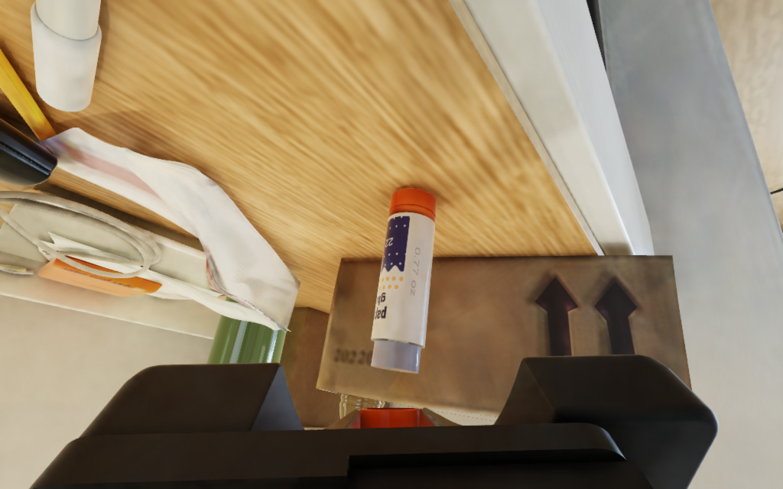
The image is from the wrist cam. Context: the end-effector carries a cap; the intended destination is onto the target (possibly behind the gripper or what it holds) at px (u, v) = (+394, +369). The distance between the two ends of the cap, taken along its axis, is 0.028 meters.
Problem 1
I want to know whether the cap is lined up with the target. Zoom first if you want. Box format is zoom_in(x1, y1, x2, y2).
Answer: zoom_in(340, 360, 440, 460)
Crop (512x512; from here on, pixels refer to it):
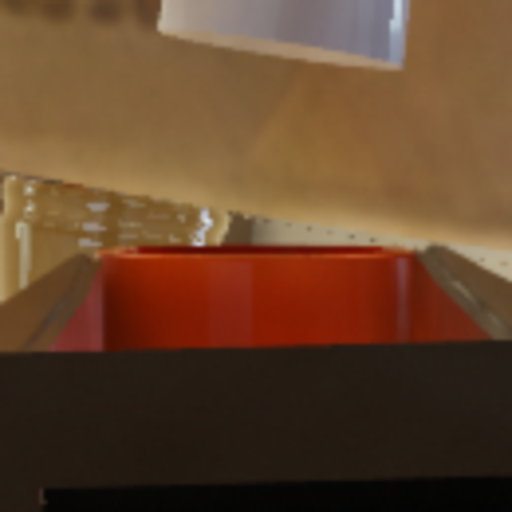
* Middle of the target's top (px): (279, 49)
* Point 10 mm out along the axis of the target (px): (263, 169)
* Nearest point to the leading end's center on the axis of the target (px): (253, 246)
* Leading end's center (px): (257, 250)
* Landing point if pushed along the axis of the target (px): (284, 47)
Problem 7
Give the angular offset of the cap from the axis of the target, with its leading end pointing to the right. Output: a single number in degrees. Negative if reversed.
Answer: -8
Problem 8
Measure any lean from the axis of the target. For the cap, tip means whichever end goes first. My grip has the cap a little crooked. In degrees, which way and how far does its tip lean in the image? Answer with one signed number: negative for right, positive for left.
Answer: 8°
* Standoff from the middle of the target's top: 16.2 mm
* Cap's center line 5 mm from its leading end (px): (257, 316)
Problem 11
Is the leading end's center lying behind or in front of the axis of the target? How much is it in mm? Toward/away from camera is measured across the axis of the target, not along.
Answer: Unclear from this view: somewhere between 11.0 mm in front and 14.0 mm behind. A closer look or another angle would help.
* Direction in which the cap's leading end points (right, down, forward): [0.00, -0.92, 0.38]
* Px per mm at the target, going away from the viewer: 0.7
